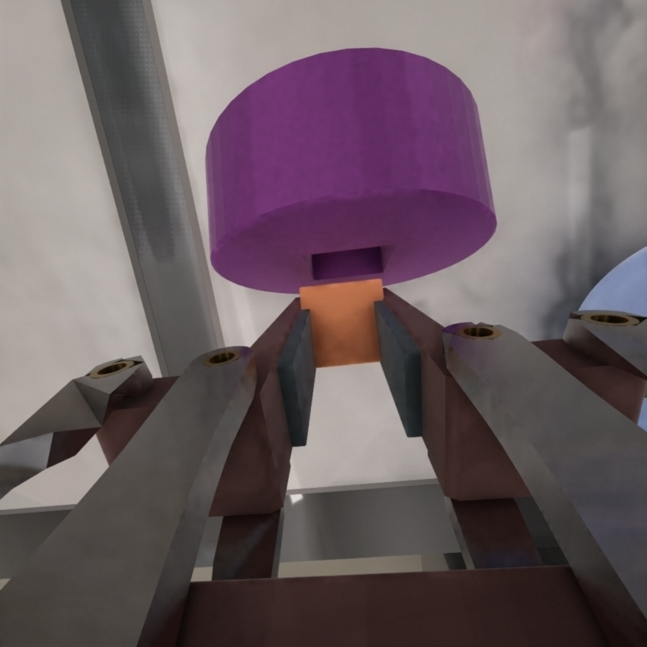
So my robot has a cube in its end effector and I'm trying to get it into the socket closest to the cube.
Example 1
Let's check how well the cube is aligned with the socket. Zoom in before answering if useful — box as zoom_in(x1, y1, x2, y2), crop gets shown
zoom_in(240, 190, 440, 390)
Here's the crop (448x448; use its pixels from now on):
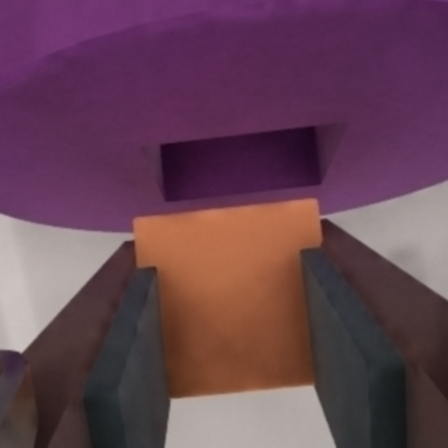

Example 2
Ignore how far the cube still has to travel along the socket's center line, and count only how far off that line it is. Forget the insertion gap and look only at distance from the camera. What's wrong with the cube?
Too far from the camera.

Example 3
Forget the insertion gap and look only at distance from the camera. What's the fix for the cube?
Move it toward the camera.

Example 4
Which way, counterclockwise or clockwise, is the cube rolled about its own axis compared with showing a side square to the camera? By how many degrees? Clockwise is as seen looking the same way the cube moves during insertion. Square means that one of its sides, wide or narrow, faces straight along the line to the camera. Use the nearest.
clockwise, 2°

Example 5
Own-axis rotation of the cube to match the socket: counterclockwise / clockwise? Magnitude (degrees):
counterclockwise, 2°

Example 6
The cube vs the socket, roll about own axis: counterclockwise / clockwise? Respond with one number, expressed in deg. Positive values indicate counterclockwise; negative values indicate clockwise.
-2

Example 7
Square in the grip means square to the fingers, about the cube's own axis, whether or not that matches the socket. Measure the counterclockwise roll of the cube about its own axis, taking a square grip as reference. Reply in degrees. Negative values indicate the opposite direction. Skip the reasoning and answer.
-2

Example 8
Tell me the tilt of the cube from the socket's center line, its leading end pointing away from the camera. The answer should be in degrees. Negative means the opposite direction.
0

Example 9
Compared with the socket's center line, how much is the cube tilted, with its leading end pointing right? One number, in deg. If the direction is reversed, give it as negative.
0

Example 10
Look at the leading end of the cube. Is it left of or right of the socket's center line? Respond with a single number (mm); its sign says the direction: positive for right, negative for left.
-4

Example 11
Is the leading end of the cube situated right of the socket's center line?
no

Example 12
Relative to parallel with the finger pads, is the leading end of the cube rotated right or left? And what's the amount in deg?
0°
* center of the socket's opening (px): [242, 168]
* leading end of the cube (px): [223, 228]
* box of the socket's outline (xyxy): [139, 121, 349, 202]
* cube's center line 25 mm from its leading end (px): [239, 374]
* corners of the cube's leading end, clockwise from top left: [132, 217], [317, 196], [294, 236], [152, 251]
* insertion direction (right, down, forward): [-0.09, -0.99, 0.11]
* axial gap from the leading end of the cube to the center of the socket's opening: 9 mm
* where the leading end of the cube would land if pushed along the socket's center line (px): [218, 178]
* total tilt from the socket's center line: 0°
